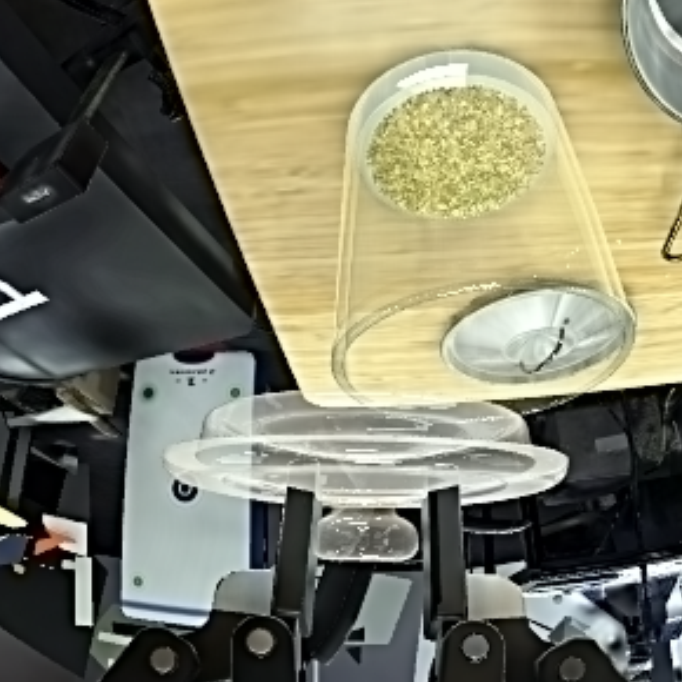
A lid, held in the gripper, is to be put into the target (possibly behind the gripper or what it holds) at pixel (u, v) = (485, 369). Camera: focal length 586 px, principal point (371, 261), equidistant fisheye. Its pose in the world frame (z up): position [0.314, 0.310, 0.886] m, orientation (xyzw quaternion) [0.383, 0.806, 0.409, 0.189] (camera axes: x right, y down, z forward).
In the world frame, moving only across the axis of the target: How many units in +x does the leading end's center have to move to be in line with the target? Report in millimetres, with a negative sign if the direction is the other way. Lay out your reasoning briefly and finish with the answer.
Move right ≈ 31.7 mm, along [-0.72, 0.70, 0.00]
Move away from the camera ≈ 18.3 mm, along [0.70, 0.72, 0.00]
x: 31.7 × -0.72 + 18.3 × 0.7 = -10.0 mm
So: -10.0
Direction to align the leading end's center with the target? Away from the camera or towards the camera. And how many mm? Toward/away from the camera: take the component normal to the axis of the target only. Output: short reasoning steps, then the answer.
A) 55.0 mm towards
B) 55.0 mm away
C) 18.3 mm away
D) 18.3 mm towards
Leading end at (365, 430), target at (485, 369)
Gap along the axis ≈ 22.6 mm
Pushed straight in, it lands at (365, 346)
Its miss has a component of 30.6 px towards the camera
Scale that way ≈ 1.67 px/mm
Offset = 30.6 / 1.67 = 18.3 mm
So: C
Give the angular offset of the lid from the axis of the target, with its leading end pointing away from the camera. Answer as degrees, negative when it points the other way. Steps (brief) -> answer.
If it were straight, the lid would be seen about 70° from end-on
It's seen about 78° from end-on
Its tail end leans 78 - 70 = 8° away from the camera, so its leading end points towards the camera
So: -8
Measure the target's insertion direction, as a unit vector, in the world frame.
[0.00, 0.00, -1.00]
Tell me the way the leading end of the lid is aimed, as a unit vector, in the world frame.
[-0.12, -0.07, -0.99]
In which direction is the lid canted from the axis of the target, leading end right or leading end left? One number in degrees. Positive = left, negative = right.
-2
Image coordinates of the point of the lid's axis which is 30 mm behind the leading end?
(363, 556)
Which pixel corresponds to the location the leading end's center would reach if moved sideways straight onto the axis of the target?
(494, 445)
